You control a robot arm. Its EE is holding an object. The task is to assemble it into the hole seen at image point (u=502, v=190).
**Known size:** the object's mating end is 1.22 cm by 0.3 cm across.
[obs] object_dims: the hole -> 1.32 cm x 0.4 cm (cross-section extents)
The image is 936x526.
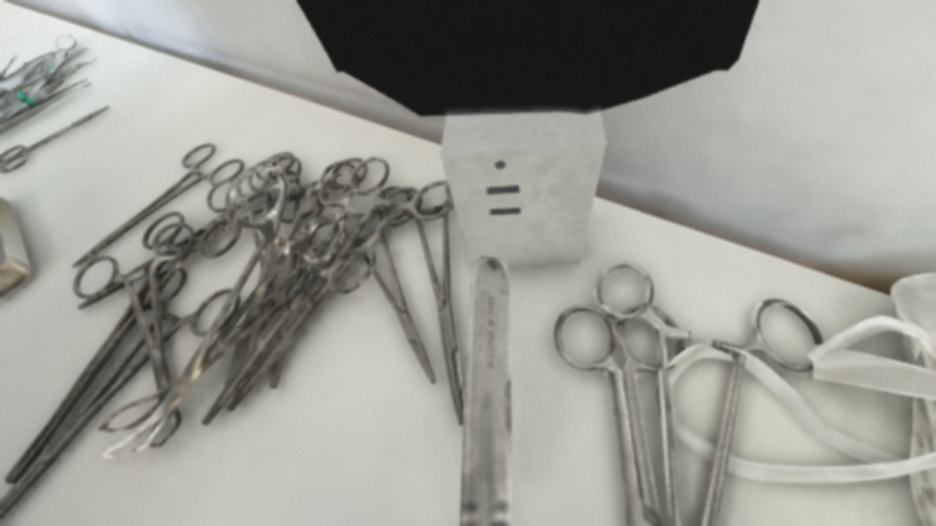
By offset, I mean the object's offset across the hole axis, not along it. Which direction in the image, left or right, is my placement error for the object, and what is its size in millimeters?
Left, 4 mm
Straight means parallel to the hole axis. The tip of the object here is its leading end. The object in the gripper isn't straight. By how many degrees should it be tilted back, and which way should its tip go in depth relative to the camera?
4°, tip toward the camera
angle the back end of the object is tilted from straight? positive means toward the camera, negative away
+4°
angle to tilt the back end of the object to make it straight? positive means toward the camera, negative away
-4°
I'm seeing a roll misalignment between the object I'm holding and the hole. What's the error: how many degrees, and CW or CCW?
18° CW
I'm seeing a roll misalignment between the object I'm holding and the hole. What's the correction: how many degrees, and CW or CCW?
18° CCW
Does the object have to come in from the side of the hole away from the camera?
No
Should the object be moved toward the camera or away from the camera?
away from the camera
